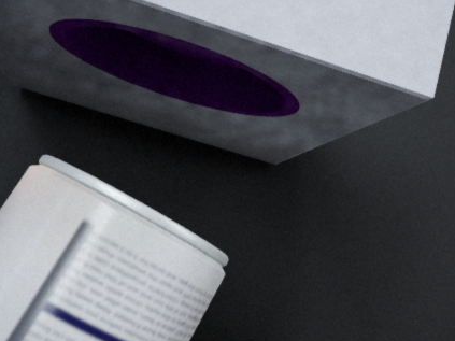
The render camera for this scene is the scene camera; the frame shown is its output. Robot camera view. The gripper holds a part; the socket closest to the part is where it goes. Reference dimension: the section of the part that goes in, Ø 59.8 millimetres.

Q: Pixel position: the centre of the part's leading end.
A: (138, 207)

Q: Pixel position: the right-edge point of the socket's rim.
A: (283, 108)

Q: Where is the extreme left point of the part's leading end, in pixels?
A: (44, 154)

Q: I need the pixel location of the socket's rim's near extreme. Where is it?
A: (186, 45)

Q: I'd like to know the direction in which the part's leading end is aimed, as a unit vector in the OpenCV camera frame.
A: [0.46, -0.83, 0.32]

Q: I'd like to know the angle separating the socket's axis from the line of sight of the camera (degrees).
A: 77

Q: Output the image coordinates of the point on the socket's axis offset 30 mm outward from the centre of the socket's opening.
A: (143, 177)

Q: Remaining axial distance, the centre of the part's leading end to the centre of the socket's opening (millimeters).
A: 37.7 mm

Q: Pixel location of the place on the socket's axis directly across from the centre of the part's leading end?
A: (133, 205)

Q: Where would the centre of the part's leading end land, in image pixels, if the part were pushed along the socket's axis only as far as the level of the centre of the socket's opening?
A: (180, 80)

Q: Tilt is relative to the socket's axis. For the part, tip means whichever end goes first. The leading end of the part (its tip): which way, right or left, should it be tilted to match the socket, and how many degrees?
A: Left, 13°

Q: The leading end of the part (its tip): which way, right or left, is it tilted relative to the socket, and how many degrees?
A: Right, 13°

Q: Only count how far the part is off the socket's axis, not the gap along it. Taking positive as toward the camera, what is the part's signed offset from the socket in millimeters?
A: -6.3 mm

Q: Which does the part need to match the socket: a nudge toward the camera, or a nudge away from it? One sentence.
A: It needs a nudge toward the camera.

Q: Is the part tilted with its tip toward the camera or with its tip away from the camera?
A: It's tilted 2° with its tip away from the camera.

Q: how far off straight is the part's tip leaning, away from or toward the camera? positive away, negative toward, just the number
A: +2°

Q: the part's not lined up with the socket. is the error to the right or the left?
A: to the right
